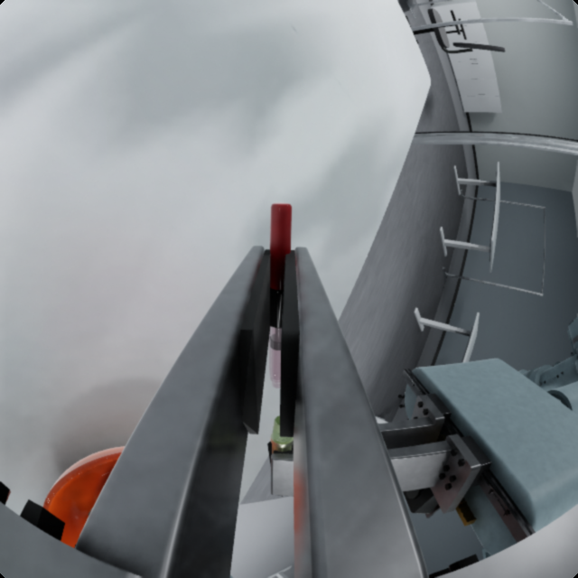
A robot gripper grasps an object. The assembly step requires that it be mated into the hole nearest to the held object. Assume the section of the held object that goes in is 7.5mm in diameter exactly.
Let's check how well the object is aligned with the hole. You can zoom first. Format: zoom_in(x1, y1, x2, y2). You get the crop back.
zoom_in(210, 300, 360, 450)
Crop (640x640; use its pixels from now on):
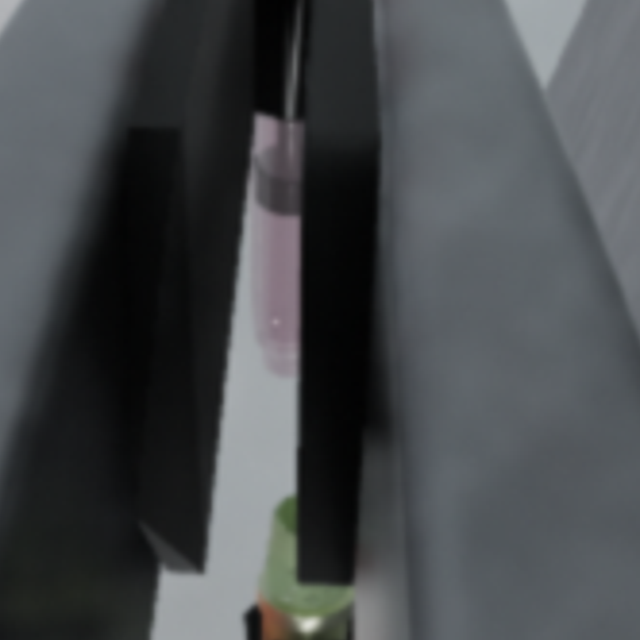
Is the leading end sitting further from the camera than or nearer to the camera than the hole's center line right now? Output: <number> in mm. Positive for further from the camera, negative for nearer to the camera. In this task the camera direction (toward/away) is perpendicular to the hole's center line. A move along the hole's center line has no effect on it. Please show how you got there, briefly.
Leading end at x=289, y=358, hole at x=311, y=514
Gap along the axis ≈ 20.7 mm
Pushed straight in, it lands at x=282, y=521
Its miss has a component of 7.9 px nearer to the camera
Scale that way ≈ 5.78 px/mm
Offset = 7.9 / 5.78 = 1.4 mm
Final answer: -1.4
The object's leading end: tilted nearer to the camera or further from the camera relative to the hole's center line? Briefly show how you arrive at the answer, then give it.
If it were straight, the object would be seen about 59° from end-on
It's seen about 47° from end-on
Its rear end leans 59 - 47 = 12° nearer to the camera, so its leading end points further from the camera
Final answer: further
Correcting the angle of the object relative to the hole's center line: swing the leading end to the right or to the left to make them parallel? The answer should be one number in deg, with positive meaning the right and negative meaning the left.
-1
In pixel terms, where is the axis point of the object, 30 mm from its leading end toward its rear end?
x=292, y=92
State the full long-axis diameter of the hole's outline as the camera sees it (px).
68 px
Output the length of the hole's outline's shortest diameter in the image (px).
41 px
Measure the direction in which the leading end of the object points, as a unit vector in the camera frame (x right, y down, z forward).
[-0.03, 0.92, 0.40]
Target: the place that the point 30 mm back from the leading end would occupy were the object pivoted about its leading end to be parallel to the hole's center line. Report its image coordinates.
x=302, y=65
